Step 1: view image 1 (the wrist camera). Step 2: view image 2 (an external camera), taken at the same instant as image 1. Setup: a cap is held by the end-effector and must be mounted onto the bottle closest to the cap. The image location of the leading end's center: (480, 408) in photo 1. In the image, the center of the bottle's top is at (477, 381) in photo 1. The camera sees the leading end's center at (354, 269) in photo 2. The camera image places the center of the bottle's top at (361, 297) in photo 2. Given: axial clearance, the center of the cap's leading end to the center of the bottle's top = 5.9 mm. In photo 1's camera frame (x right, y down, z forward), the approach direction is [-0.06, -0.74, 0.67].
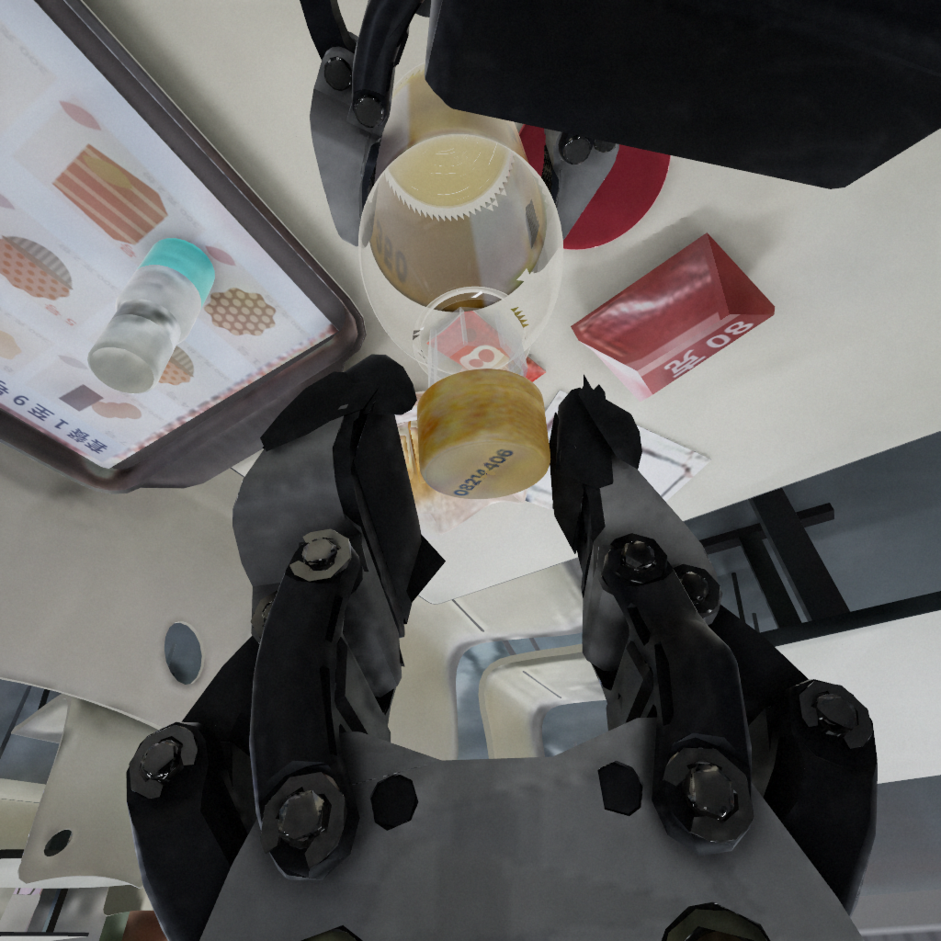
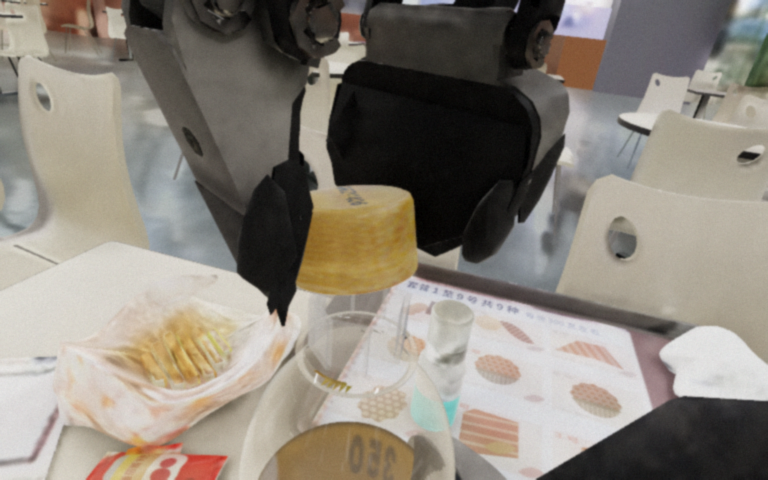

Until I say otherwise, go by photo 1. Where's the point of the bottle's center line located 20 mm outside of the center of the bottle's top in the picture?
(484, 441)

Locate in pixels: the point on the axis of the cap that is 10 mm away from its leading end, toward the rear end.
(483, 444)

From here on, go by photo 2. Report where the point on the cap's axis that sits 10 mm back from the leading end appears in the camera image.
(350, 227)

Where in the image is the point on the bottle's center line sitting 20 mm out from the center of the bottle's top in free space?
(368, 218)

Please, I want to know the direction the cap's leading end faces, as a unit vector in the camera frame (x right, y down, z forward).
[0.06, 0.95, 0.30]

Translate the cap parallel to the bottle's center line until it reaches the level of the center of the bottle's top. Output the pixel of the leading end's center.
(352, 290)

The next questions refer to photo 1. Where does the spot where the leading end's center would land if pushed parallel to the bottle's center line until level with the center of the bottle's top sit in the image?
(478, 391)

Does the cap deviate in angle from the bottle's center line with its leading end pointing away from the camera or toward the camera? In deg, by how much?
13° toward

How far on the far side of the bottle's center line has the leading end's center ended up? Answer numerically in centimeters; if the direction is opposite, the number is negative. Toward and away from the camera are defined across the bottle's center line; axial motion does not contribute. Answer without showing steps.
0.3

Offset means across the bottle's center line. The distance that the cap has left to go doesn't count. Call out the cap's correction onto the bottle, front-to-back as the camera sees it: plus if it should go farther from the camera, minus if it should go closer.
-3 mm

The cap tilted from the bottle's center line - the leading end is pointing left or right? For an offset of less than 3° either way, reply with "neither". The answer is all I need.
neither
